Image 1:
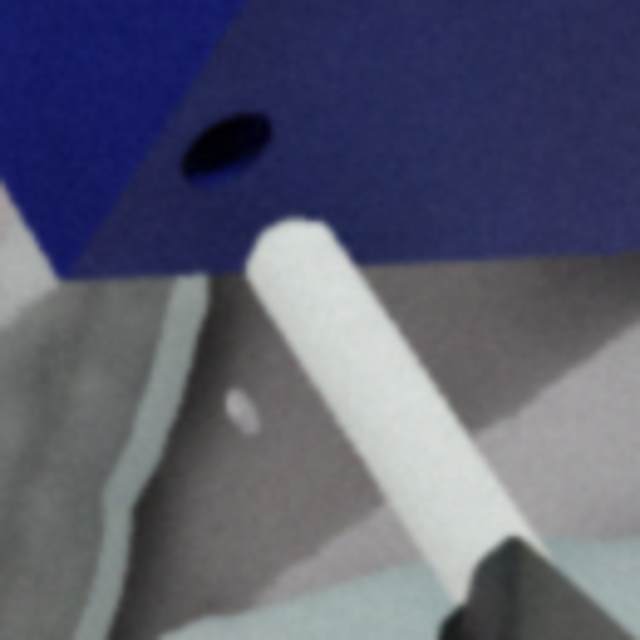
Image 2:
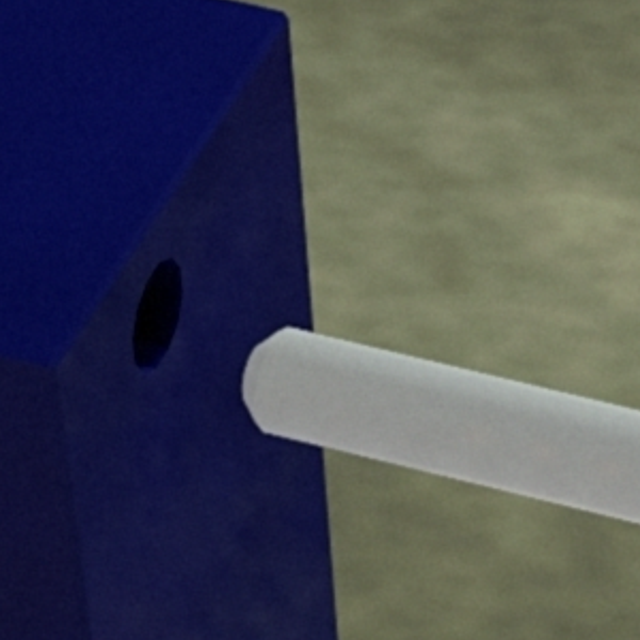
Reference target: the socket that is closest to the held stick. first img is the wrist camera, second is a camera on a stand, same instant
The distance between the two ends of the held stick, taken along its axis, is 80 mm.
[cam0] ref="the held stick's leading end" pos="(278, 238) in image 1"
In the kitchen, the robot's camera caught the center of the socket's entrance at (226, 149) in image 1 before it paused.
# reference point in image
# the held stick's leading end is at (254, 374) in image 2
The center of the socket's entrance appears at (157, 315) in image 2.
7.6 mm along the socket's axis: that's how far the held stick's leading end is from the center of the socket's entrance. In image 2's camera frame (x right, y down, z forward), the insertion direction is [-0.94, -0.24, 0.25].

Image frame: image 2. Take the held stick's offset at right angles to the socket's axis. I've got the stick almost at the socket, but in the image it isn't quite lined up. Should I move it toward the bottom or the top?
top

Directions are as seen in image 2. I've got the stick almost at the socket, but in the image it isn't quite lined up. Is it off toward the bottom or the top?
bottom

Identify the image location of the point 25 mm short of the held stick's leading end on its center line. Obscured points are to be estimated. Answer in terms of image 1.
(452, 504)

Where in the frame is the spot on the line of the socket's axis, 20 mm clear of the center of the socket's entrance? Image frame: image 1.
(361, 350)

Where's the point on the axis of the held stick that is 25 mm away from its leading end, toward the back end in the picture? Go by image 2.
(612, 460)

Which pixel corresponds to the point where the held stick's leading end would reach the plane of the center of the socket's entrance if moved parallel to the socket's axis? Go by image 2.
(148, 348)

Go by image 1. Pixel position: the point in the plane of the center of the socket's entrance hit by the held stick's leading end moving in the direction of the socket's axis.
(229, 165)
